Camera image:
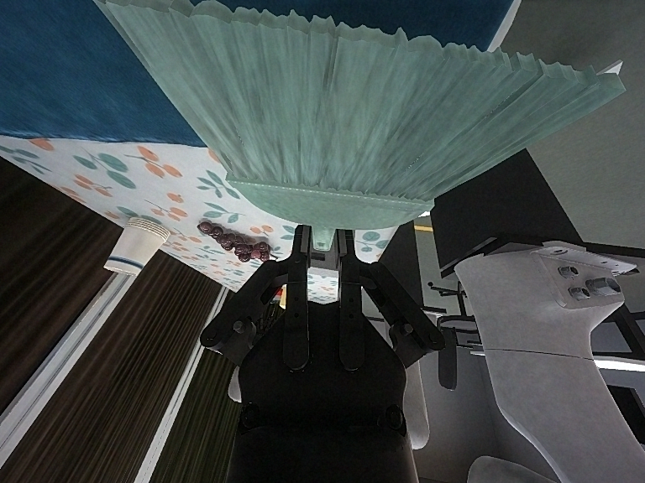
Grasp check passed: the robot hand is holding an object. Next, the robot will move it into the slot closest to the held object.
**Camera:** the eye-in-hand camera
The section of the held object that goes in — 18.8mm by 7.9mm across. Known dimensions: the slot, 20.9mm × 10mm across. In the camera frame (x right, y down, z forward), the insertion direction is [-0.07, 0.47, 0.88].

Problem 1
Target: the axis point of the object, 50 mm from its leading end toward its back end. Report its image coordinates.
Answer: (324, 233)
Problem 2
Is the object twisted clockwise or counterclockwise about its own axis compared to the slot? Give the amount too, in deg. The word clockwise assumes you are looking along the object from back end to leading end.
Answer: Counterclockwise, 2.3°
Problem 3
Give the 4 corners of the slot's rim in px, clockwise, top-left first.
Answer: (310, 251), (325, 254), (324, 261), (308, 258)
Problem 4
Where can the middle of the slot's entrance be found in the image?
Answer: (317, 256)
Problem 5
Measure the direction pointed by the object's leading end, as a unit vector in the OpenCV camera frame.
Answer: [-0.05, 0.29, 0.95]
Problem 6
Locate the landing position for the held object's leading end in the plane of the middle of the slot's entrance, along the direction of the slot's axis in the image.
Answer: (320, 256)
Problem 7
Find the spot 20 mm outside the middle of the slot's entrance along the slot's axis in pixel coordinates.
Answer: (318, 249)
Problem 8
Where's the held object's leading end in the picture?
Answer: (321, 247)
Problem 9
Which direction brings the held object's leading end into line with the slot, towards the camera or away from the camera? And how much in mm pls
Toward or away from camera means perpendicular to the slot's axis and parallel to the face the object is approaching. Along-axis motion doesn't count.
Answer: Away, 0.1 mm
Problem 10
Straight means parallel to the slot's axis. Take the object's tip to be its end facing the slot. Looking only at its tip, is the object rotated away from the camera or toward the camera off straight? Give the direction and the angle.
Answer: Away from the camera, 11.3°
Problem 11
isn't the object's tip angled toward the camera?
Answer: no
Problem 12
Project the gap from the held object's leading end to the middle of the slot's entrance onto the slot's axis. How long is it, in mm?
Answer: Can't tell exactly from this far: about 15 to 41 mm. A closer look would settle it.
